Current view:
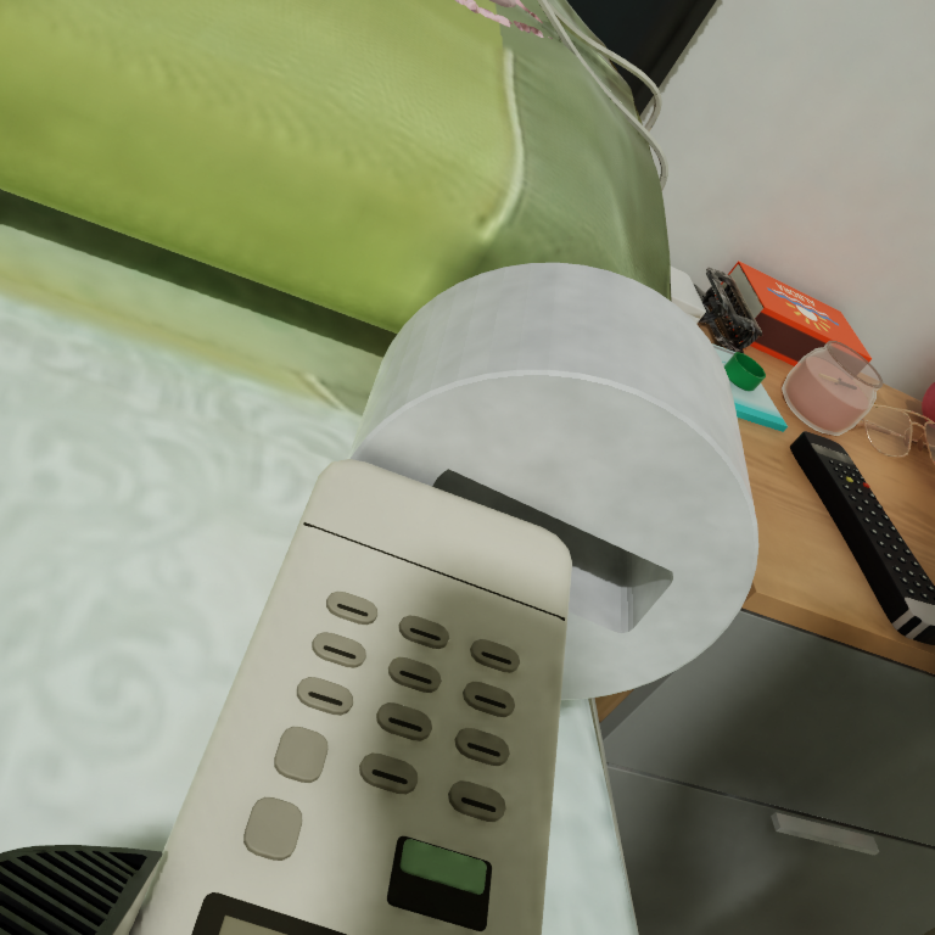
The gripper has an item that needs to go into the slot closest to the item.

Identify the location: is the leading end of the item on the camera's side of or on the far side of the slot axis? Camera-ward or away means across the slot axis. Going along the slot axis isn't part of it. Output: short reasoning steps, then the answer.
Leading end at [440, 523], slot at [539, 556]
Gap along the axis ≈ 1.7 mm
Pushed straight in, it lands at [441, 518]
Its miss has a component of 23.5 px towards the camera
Scale that way ≈ 3.47 px/mm
Offset = 23.5 / 3.47 = 6.8 mm
Final answer: camera's side

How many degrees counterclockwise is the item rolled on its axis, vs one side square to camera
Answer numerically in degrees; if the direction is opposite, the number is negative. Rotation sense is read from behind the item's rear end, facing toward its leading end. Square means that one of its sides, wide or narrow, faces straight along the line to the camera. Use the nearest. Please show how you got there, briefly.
Across its leading end, its midline runs from [334, 484] to [543, 560]
Square to the camera, that would run from [331, 497] to [549, 548]
So it's rolled about 9° clockwise
Final answer: -9

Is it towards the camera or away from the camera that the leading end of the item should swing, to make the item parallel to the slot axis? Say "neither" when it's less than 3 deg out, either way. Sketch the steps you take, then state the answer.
If it were straight, the item would be seen about 39° from end-on
It's seen about 40° from end-on
Its rear end leans 40 - 39 = 1° away from the camera, so its leading end points towards the camera
Final answer: neither

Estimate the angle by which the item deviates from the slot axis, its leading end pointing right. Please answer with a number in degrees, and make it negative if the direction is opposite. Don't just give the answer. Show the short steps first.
Leading end at [440, 523]
50 mm back along its center line: [399, 696]
If it were straight, that would be at [404, 694]
The difference has a component of 5.0 px left
At about 5.52 px/mm, that's 5.0 / 5.52 = 0.9 mm
Its rear end leans asin(0.9 / 50) = 1° that way, so its leading end points right
Final answer: 1

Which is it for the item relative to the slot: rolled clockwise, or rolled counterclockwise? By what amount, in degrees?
counterclockwise, 6 deg

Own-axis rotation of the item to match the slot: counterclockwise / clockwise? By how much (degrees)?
clockwise, 6 deg

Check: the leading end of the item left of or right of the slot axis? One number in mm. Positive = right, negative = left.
-22.8
